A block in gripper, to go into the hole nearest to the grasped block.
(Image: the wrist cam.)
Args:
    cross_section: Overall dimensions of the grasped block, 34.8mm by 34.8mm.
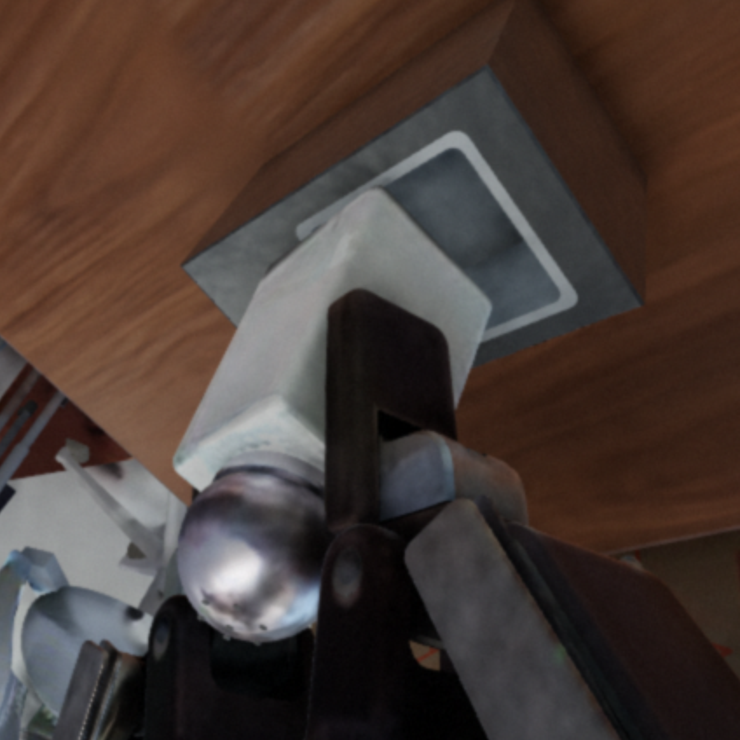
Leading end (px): (377, 282)
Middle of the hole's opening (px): (430, 264)
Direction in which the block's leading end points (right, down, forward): [0.32, -0.63, 0.71]
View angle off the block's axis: 39°
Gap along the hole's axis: 3.9 mm
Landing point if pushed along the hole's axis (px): (382, 272)
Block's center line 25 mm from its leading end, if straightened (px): (341, 359)
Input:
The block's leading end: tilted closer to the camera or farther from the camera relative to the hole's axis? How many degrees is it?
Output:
1° closer
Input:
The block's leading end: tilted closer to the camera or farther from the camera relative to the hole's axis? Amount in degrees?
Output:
1° closer
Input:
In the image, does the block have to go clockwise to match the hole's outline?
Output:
Yes.
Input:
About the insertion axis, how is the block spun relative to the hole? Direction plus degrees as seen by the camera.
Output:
CCW 6°
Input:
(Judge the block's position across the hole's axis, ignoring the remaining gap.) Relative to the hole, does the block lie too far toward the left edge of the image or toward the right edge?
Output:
It lies too far toward the left edge.
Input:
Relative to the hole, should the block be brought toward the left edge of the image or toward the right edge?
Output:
It should be brought toward the right edge.
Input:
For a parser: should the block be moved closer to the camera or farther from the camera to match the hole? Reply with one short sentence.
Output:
It should be moved closer to the camera.
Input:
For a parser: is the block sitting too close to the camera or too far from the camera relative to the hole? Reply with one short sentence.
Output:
It is too far from the camera.
